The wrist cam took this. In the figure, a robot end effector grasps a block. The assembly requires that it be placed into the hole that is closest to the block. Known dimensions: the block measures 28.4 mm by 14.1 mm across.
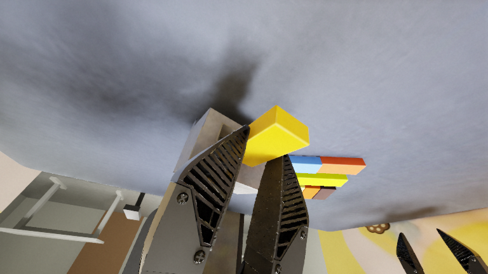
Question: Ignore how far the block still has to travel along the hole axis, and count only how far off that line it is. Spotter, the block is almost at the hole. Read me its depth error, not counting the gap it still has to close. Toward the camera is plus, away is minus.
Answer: +12.0 mm
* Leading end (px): [239, 154]
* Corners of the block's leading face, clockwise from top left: [227, 140], [254, 153], [251, 167], [223, 155]
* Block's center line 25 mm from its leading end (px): [258, 144]
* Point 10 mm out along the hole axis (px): [240, 136]
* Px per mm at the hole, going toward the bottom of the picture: 1.0
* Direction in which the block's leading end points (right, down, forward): [-0.56, 0.38, 0.74]
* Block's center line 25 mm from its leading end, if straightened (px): [258, 146]
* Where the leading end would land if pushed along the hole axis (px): [232, 157]
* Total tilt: 4°
